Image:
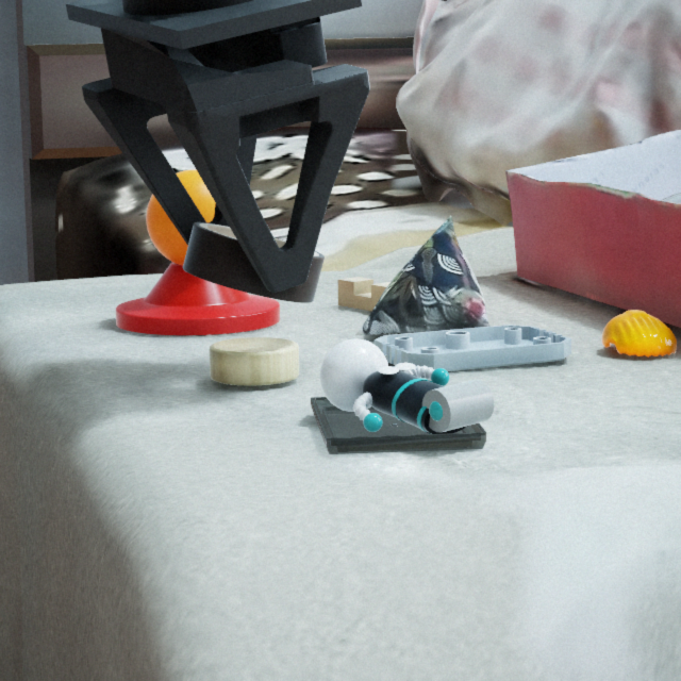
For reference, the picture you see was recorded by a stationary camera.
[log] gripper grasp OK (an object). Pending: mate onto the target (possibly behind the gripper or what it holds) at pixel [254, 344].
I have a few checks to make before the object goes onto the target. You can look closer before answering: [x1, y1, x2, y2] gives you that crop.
[150, 220, 380, 450]
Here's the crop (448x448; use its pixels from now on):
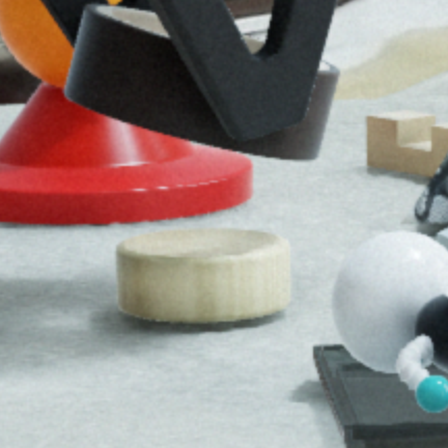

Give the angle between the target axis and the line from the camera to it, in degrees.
80 degrees

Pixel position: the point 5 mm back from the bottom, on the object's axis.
(197, 99)

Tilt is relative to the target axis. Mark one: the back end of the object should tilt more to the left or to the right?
left

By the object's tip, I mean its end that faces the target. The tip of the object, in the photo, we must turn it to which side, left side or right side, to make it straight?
right

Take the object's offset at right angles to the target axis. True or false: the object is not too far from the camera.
False

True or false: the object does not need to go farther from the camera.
True

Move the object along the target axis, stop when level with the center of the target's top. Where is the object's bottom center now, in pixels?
(193, 234)

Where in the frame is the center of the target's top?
(202, 242)

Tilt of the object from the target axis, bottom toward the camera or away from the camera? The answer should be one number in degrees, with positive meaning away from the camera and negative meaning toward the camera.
-1

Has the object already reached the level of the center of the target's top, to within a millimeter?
No

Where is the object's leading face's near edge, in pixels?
(191, 142)

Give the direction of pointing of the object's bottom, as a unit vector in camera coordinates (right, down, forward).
[-0.25, 0.96, 0.13]

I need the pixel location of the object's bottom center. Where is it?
(190, 125)

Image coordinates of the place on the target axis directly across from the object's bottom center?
(199, 132)
